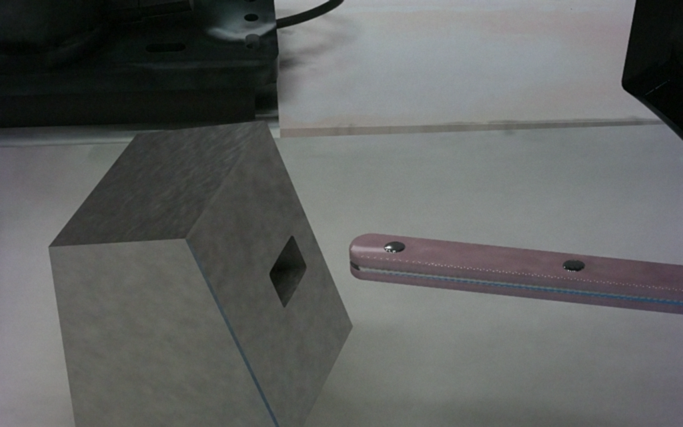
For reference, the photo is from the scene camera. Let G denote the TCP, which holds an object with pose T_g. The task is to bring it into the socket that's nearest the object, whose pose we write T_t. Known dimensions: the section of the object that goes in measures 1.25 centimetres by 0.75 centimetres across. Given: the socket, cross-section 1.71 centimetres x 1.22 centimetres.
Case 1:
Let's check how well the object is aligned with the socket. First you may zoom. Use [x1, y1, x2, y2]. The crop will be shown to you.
[170, 37, 560, 427]
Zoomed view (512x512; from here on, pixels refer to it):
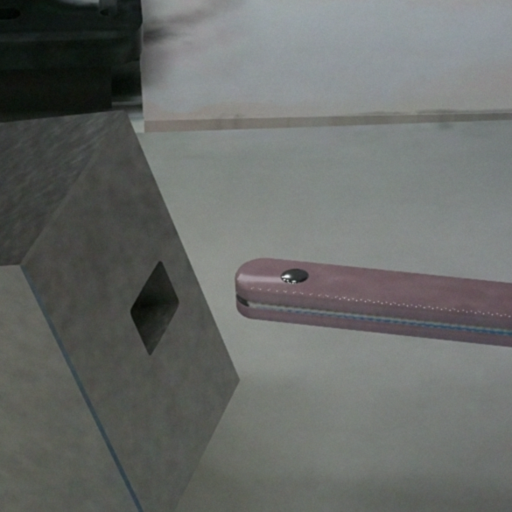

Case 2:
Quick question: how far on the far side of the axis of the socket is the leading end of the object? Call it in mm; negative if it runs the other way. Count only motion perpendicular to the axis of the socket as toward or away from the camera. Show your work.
Leading end at [236, 285], socket at [155, 307]
Gap along the axis ≈ 18.9 mm
Pushed straight in, it lands at [153, 290]
Its miss has a component of 0.5 px toward the camera
Scale that way ≈ 2.47 px/mm
Offset = 0.5 / 2.47 = 0.2 mm
Answer: -0.2

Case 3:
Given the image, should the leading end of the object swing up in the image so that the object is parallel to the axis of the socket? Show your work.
Leading end at [236, 285]
50 mm back along its center line: [489, 313]
If it were straight, that would be at [477, 273]
The difference has a component of 40.5 px down in the image
At about 5.35 px/mm, that's 40.5 / 5.35 = 7.6 mm
Its tail end leans asin(7.6 / 50) = 9° that way, so its leading end points up in the image
Answer: No

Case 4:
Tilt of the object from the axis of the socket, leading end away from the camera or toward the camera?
Toward

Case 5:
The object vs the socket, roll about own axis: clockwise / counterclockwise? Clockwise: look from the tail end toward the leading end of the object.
Clockwise

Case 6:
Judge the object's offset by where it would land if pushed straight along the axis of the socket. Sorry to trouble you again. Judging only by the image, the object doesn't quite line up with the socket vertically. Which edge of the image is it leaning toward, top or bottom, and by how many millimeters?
Top, 3.5 mm

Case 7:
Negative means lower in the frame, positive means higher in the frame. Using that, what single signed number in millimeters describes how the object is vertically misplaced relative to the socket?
+3.5 mm

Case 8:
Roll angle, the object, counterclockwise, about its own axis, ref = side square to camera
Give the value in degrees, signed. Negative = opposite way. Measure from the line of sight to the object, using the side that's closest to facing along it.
+33

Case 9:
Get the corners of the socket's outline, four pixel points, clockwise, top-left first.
[160, 257], [180, 304], [150, 358], [128, 311]

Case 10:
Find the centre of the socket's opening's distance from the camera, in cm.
37.3 cm

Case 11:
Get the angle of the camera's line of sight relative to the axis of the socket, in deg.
60

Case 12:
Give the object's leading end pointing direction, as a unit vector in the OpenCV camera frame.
[-0.96, -0.09, 0.28]

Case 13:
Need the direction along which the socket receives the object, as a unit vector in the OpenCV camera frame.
[-0.88, 0.06, 0.46]
